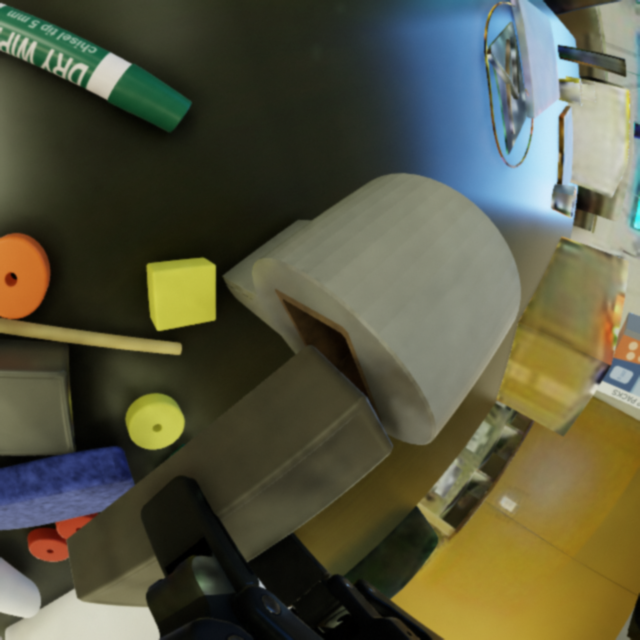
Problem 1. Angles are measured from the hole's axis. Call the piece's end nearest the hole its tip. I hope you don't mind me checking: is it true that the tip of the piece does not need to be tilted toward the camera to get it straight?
Yes
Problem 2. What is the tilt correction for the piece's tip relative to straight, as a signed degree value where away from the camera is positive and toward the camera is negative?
+7°
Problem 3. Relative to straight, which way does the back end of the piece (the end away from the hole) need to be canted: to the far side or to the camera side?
Camera side
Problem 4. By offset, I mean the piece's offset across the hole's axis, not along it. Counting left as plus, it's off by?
-15 mm
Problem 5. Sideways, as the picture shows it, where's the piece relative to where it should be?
Too far right
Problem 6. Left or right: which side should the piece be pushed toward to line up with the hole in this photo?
left
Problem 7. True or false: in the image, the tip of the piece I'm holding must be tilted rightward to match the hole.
False
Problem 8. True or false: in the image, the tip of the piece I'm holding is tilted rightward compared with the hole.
True
